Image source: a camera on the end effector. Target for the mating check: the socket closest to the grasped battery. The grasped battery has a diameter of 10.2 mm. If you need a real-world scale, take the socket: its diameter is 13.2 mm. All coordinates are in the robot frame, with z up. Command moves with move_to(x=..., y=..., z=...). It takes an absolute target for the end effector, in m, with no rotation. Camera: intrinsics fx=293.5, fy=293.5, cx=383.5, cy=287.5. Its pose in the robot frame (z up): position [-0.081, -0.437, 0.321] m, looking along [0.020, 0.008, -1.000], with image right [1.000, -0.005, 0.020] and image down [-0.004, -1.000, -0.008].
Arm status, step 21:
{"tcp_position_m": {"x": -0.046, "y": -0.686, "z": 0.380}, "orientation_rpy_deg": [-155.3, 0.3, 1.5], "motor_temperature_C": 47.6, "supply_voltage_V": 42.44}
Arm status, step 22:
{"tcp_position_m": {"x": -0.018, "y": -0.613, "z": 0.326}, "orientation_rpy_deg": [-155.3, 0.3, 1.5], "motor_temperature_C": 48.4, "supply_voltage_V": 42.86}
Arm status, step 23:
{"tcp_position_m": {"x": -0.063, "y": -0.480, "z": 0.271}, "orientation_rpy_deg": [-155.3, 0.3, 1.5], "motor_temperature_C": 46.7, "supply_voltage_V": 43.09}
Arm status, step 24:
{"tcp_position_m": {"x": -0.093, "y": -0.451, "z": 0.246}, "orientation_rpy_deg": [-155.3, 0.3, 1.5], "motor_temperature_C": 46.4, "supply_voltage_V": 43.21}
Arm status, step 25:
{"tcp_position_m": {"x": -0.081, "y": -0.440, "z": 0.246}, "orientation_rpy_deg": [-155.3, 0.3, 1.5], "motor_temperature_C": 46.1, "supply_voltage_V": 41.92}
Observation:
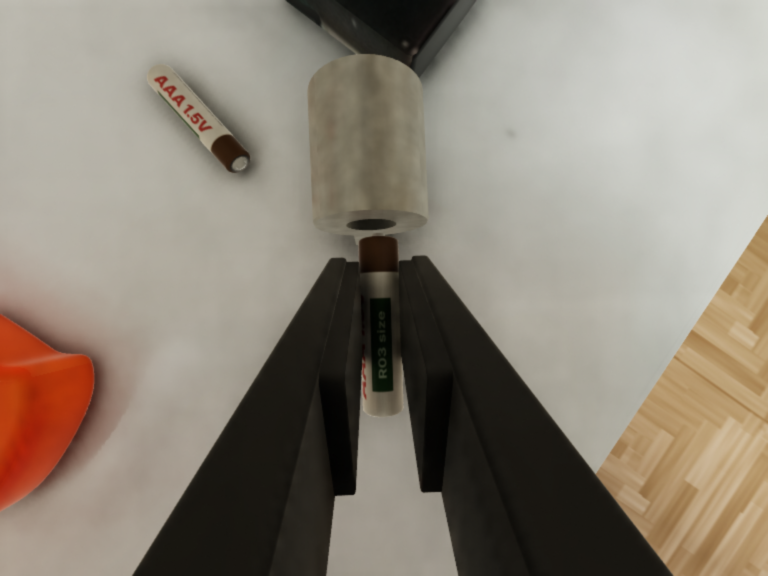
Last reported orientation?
[-155.3, 0.3, 1.5]
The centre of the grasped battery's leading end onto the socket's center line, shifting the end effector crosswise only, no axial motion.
move_to(x=-0.083, y=-0.440, z=0.243)
